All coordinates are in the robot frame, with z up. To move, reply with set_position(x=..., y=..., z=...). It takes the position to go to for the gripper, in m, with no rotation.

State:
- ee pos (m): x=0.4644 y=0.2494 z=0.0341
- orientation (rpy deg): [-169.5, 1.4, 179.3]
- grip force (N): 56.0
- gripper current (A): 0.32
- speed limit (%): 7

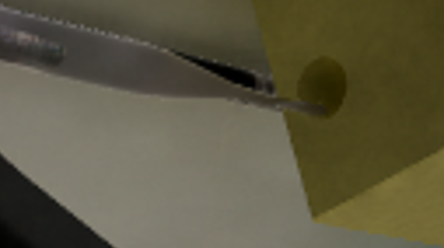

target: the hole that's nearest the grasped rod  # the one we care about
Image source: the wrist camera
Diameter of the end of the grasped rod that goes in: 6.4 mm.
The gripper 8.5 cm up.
set_position(x=0.4644, y=0.2494, z=0.1191)

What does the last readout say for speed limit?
7%
